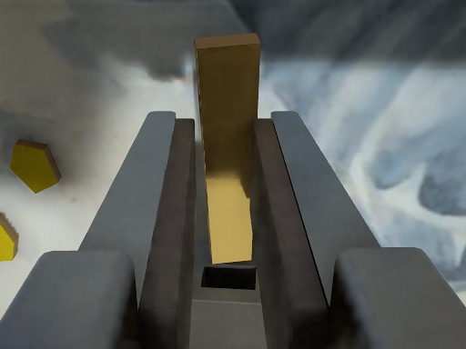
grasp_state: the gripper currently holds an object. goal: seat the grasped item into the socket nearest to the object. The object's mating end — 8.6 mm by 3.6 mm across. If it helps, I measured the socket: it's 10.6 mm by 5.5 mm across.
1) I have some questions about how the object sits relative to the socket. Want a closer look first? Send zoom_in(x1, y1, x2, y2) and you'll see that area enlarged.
zoom_in(120, 140, 320, 340)
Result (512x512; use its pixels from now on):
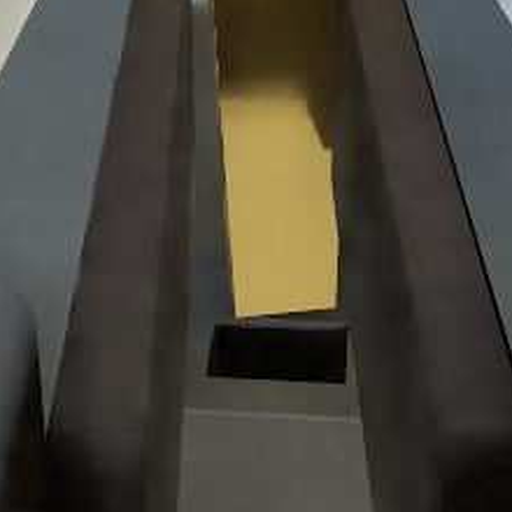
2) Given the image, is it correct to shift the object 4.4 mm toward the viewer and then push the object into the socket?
No. Swing the object's tail end 8° toward the viewer, pivoting on its leading end. Twist it 14° clockwise, as seen from its tail end. Then make that move, and push it straight in.
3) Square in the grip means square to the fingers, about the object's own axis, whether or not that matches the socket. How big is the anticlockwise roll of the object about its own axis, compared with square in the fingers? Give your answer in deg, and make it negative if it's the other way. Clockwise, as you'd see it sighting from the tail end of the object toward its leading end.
8
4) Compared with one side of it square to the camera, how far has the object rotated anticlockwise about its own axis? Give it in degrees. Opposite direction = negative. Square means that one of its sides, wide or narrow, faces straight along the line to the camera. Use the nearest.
9
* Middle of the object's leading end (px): [282, 297]
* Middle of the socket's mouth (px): [278, 349]
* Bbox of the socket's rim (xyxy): [205, 315, 348, 384]
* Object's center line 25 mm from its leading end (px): [279, 40]
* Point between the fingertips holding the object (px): [263, 66]
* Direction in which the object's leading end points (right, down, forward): [0.01, 0.78, 0.62]
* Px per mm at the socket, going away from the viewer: 11.2
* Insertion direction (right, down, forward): [0.01, 0.69, 0.73]
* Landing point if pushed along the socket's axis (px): [282, 301]
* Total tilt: 8°
